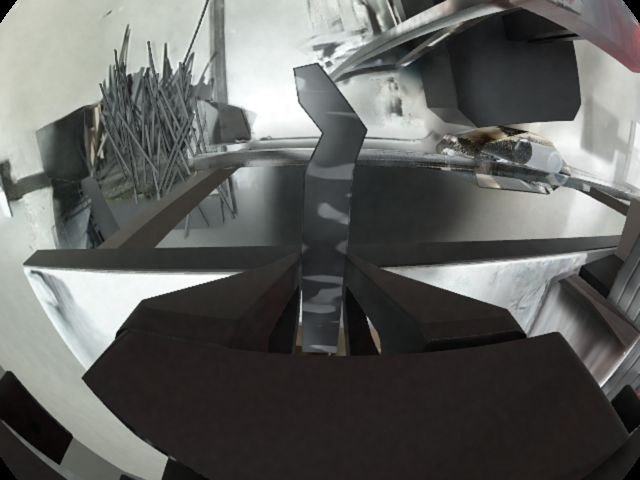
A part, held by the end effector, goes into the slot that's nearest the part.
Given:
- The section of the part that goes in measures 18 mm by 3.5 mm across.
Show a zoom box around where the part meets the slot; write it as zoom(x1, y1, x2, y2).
zoom(240, 240, 390, 390)
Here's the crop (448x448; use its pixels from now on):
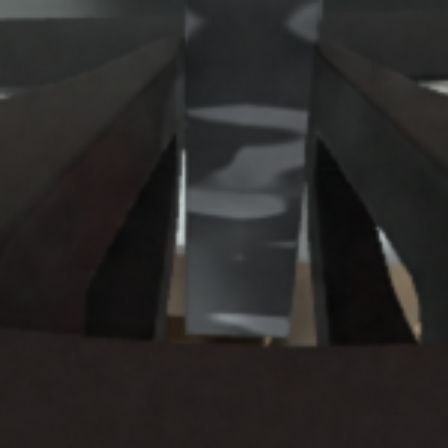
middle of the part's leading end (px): [236, 330]
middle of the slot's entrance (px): [212, 330]
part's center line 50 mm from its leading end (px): [249, 94]
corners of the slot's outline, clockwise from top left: [155, 313], [269, 320], [270, 345], [153, 338]
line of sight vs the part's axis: 39.4 degrees
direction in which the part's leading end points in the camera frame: [-0.03, 0.89, 0.45]
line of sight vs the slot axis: 39.6 degrees
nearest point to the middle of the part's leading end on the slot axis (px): [212, 327]
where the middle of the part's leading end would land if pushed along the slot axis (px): [236, 332]

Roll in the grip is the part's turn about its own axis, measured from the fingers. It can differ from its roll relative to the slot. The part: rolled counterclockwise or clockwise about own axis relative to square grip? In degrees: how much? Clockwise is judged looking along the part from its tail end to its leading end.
clockwise, 0.5 degrees

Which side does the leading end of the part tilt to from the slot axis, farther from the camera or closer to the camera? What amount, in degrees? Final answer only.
farther, 0.6 degrees

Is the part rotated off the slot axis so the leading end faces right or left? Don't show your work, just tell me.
right

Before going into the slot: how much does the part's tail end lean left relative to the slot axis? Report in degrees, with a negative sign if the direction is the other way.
4.6
